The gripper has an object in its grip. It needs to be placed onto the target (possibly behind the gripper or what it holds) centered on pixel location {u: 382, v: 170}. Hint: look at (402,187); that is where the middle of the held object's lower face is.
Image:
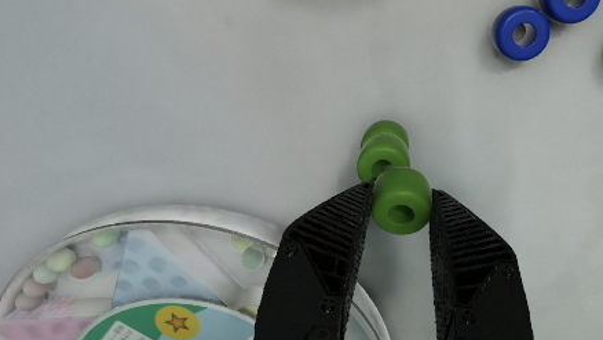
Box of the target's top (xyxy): [357, 147, 408, 193]
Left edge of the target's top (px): (357,167)
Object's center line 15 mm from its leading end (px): (401,208)
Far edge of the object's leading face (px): (399,207)
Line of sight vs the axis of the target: 26°
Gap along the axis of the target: 12.4 mm
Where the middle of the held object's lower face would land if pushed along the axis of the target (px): (403,175)
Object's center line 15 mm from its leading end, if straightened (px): (401,202)
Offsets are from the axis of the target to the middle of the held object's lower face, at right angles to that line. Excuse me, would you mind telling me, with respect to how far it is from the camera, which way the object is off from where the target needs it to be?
Too far from the camera
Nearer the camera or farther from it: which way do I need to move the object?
Nearer the camera.
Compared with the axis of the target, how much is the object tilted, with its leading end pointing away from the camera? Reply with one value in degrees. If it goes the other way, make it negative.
-13
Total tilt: 13°
